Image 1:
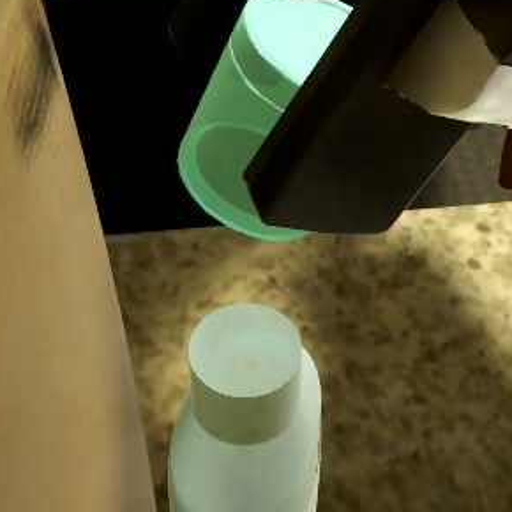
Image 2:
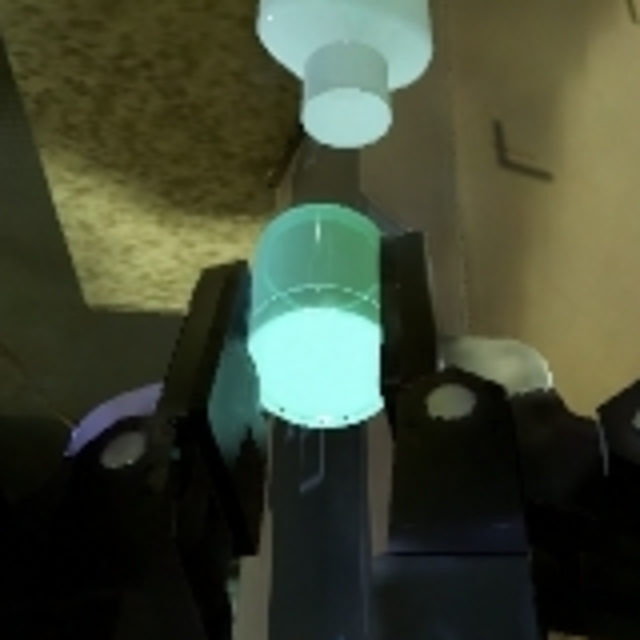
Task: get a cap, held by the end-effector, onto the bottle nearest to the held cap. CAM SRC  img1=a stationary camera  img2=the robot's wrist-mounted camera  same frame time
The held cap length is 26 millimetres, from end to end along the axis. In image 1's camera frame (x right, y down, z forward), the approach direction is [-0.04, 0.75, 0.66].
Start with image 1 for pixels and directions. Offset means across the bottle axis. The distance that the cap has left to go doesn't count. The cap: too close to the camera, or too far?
Too far

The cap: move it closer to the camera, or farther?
Closer

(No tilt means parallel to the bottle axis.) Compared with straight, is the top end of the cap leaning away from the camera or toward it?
Away

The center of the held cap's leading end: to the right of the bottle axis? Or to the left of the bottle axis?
Right

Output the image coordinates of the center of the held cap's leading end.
[253, 180]

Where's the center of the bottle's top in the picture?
[245, 348]

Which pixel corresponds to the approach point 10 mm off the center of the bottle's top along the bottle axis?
[245, 307]

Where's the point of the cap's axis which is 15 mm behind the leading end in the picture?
[295, 101]

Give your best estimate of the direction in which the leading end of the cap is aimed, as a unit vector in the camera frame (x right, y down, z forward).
[-0.39, 0.73, 0.56]

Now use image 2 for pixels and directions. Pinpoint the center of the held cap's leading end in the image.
[322, 258]

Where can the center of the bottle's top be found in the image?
[346, 119]

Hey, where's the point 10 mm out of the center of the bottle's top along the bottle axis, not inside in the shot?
[346, 159]

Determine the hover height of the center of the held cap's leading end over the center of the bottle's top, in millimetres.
32.7 mm

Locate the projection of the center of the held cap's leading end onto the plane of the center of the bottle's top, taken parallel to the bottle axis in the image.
[325, 113]

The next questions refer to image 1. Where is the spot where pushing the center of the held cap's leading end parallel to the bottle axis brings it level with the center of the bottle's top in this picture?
[252, 325]

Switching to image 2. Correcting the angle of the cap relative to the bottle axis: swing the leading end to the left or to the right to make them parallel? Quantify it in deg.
Right, 1°
